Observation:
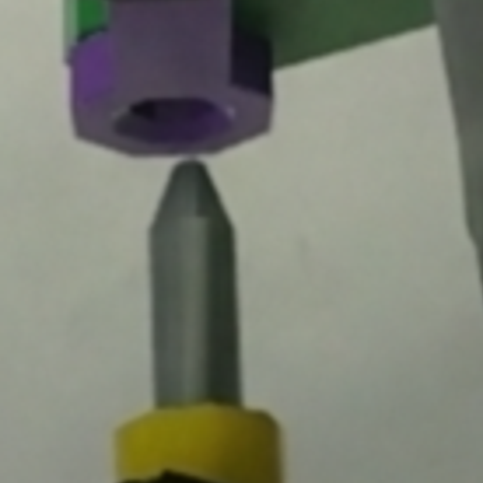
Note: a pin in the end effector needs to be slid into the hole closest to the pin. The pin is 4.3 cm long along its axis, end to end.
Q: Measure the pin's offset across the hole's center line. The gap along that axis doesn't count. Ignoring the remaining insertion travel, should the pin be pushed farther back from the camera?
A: Yes.

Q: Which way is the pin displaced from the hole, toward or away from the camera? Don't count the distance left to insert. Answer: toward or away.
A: toward

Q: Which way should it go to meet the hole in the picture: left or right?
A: Left
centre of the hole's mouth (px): [172, 120]
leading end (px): [189, 162]
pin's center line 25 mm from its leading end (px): [201, 464]
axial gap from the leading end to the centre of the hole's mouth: 5.4 mm
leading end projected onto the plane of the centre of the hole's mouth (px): [187, 103]
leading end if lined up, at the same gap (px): [174, 178]
